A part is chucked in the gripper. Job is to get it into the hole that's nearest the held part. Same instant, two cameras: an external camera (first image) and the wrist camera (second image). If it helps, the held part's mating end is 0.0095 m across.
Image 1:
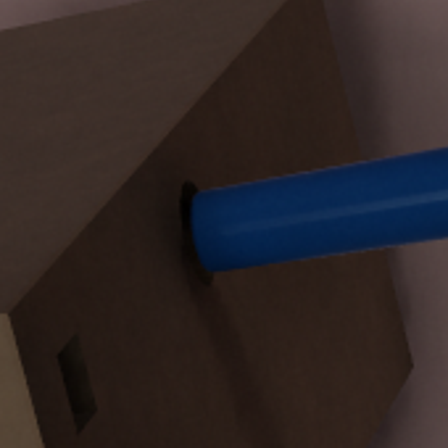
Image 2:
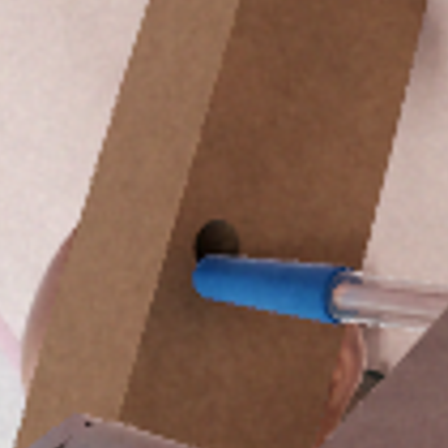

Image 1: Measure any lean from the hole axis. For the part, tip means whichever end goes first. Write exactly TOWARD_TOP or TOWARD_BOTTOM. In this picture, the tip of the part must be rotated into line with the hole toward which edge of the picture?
TOWARD_BOTTOM

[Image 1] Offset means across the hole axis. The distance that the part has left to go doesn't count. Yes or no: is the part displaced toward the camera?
Yes
